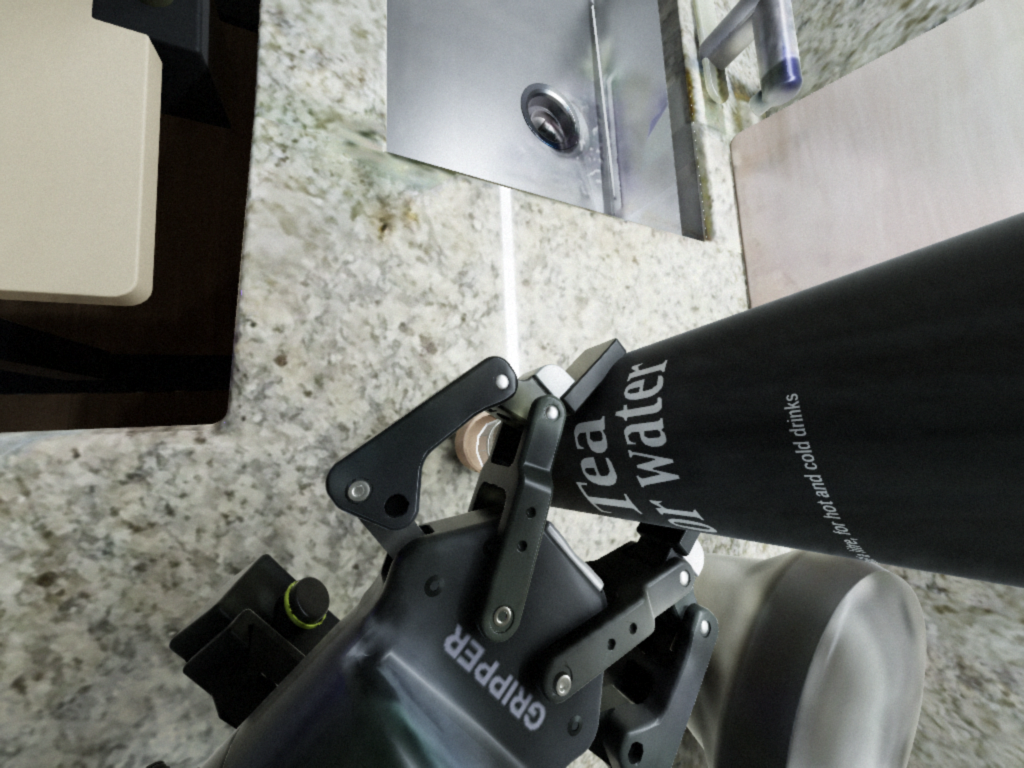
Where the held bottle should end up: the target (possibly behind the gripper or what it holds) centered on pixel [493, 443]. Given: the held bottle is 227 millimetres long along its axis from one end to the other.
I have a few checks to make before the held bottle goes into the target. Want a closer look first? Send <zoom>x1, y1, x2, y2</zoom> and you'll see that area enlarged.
<zoom>420, 280, 660, 520</zoom>
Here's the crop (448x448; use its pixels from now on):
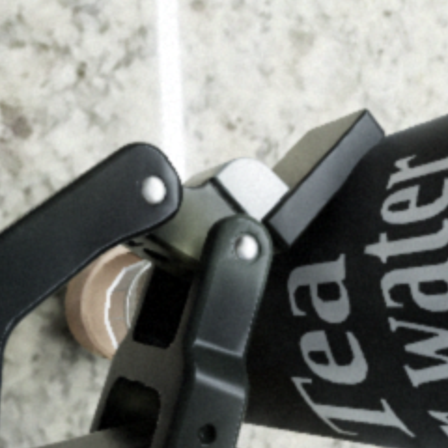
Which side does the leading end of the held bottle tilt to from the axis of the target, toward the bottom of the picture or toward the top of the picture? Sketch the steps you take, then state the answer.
Leading end at (153, 312)
50 mm back along its center line: (229, 305)
If it were straight, that would be at (217, 320)
The difference has a component of 16.0 px toward the top of the picture
At about 3.27 px/mm, that's 16.0 / 3.27 = 4.9 mm
Its tail end leans asin(4.9 / 50) = 6° that way, so its leading end points toward the bottom of the picture
Answer: down
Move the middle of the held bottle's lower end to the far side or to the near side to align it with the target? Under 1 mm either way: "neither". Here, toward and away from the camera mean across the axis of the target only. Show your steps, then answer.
Leading end at (153, 312), target at (137, 304)
Gap along the axis ≈ 9.1 mm
Pushed straight in, it lands at (143, 311)
Its miss has a component of 6.9 px to the far side
Scale that way ≈ 2.36 px/mm
Offset = 6.9 / 2.36 = 2.9 mm
Answer: near side
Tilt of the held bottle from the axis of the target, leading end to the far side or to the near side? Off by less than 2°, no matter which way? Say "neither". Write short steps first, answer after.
Leading end at (153, 312)
50 mm back along its center line: (229, 305)
If it were straight, that would be at (217, 320)
The difference has a component of 11.5 px to the far side
At about 2.81 px/mm, that's 11.5 / 2.81 = 4.1 mm
Its tail end leans asin(4.1 / 50) = 5° that way, so its leading end points to the near side
Answer: near side
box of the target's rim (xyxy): [87, 251, 185, 358]
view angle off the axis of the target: 22°
